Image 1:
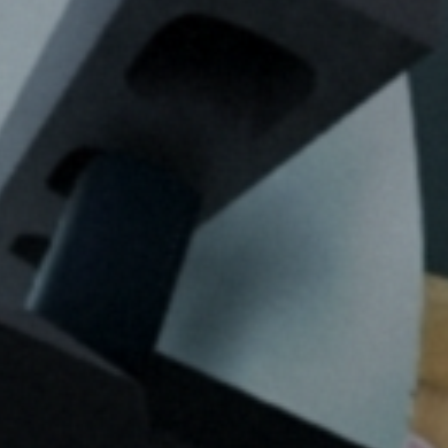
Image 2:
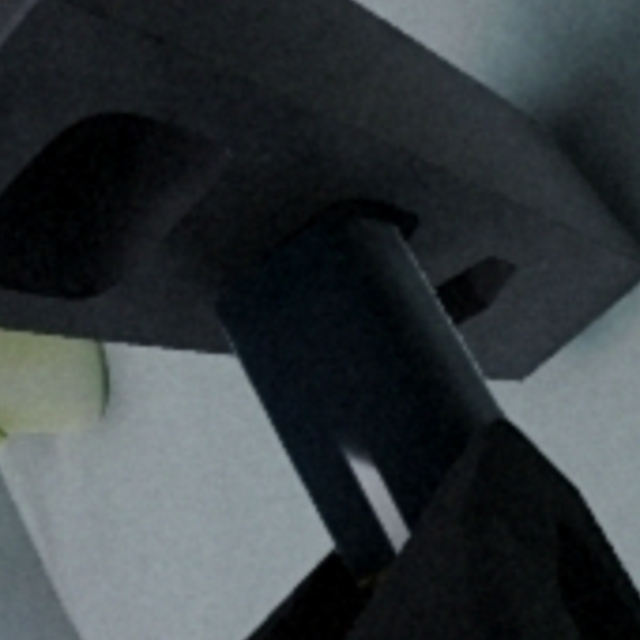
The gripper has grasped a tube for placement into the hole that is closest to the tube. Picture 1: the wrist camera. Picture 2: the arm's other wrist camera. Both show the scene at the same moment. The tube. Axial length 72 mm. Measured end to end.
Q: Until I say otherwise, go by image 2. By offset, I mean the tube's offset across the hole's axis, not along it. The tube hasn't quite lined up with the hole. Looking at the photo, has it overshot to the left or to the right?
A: It has overshot to the left.

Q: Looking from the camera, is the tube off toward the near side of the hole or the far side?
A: Near side

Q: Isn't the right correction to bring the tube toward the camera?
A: No

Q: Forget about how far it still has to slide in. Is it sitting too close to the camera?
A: Yes

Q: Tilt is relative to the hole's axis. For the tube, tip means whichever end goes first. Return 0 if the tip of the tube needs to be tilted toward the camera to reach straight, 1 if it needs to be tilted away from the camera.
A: 1

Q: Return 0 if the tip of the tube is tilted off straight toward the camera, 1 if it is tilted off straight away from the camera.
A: 0

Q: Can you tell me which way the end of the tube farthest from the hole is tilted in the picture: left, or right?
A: Left

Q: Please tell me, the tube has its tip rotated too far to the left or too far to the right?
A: Too far to the right.

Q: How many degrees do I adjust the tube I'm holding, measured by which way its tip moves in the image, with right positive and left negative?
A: -3°
